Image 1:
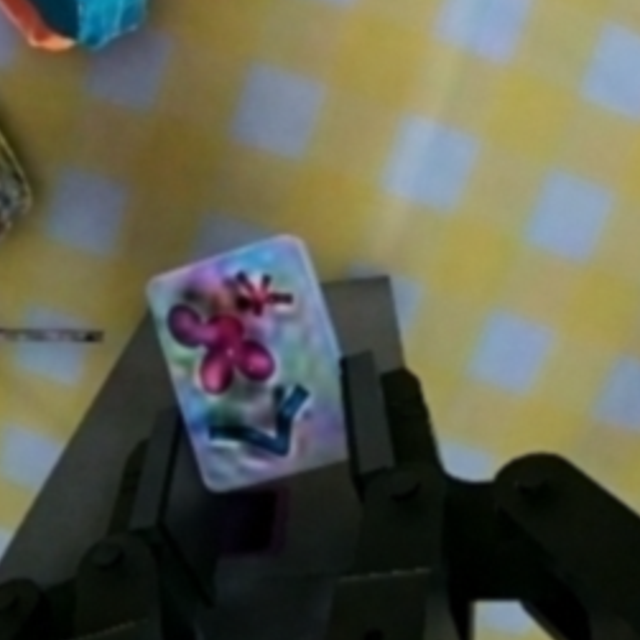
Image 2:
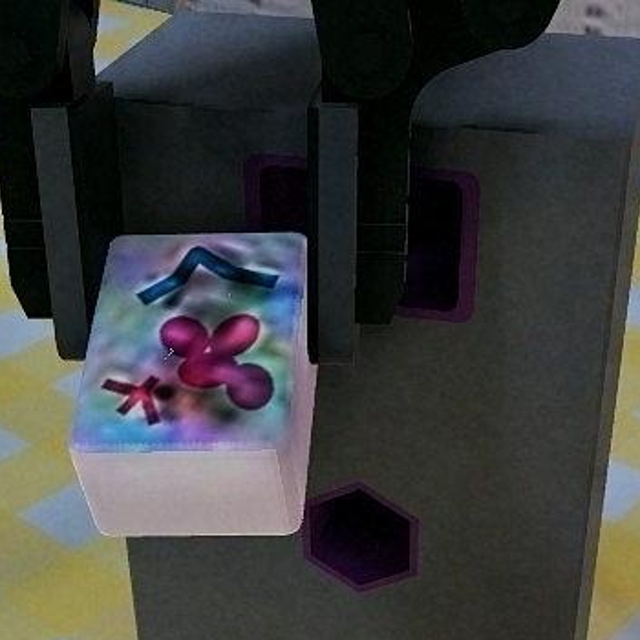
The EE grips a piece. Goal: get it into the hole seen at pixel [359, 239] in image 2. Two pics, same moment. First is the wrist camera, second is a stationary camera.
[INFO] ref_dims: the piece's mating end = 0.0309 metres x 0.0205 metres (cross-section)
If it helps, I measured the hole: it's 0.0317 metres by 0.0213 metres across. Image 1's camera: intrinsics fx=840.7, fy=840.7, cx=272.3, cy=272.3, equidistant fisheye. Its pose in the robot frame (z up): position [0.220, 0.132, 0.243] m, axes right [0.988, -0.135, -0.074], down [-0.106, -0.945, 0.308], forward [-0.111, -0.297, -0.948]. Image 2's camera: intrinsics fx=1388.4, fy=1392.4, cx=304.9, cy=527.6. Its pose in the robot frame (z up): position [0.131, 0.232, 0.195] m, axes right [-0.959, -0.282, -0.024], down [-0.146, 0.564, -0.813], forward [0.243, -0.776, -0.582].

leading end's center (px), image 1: (290, 465)
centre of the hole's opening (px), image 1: (195, 523)
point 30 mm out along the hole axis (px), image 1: (167, 389)
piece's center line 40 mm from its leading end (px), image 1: (232, 268)
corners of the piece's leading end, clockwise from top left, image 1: (226, 472), (366, 434), (365, 456), (207, 497)
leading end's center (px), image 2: (218, 279)
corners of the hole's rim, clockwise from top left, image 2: (258, 164), (463, 182), (457, 312), (264, 291)
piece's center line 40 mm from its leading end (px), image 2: (184, 481)
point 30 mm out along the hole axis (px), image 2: (304, 327)
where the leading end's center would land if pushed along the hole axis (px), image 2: (237, 254)
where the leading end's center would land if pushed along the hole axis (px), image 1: (296, 504)

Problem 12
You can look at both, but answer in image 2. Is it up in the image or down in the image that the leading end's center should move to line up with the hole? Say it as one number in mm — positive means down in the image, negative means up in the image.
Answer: -5

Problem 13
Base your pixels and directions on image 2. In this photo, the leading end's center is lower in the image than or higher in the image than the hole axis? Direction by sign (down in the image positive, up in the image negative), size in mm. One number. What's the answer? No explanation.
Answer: 5

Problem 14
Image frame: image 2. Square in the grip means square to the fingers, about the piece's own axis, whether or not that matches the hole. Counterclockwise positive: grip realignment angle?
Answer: -3°

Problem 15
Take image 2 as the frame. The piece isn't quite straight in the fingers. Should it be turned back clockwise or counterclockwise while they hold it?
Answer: It should be turned back clockwise, 3 degrees.

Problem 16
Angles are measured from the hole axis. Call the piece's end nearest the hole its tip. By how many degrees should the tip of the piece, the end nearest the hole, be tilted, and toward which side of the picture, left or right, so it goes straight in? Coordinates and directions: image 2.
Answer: 11° to the right

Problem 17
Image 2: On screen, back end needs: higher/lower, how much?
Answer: Higher, 17°

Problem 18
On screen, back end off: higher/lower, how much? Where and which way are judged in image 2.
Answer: Lower, 17°

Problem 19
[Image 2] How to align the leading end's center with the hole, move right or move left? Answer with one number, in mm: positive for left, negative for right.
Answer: -20

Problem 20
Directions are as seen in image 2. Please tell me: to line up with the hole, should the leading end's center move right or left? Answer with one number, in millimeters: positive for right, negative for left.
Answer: 20

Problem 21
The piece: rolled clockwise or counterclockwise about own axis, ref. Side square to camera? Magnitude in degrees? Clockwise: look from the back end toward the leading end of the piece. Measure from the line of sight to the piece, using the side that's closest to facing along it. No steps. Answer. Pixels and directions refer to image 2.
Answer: counterclockwise, 16 degrees

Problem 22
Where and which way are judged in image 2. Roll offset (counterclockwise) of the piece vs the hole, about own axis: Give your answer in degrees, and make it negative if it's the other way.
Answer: 1
